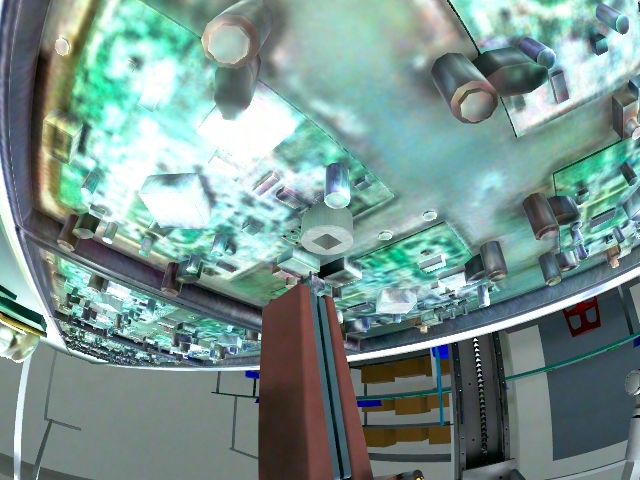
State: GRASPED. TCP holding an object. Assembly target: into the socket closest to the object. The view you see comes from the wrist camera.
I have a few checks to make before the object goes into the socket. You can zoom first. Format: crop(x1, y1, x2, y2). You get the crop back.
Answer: crop(260, 210, 360, 310)
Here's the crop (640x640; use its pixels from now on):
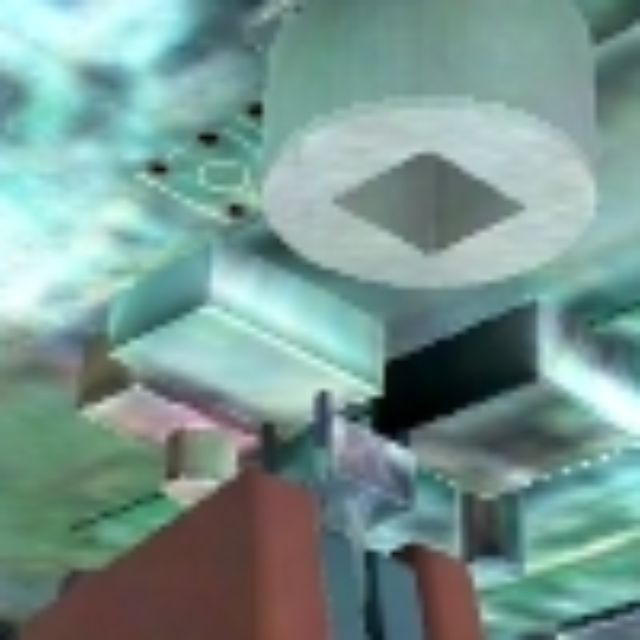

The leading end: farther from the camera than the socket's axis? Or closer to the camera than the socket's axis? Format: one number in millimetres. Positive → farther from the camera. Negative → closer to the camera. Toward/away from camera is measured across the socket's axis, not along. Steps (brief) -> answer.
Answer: Leading end at (335, 429), socket at (429, 204)
Gap along the axis ≈ 5.9 mm
Pushed straight in, it lands at (339, 334)
Its miss has a component of 131.8 px farther from the camera
Scale that way ≈ 9.36 px/mm
Offset = 131.8 / 9.36 = 14.1 mm
=> 14.1
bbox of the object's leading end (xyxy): [260, 390, 411, 465]
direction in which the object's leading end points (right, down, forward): [-0.02, -0.80, 0.61]
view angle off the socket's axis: 58°
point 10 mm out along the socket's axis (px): (427, 382)
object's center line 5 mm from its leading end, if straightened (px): (333, 512)
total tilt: 5°
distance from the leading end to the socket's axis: 14.8 mm
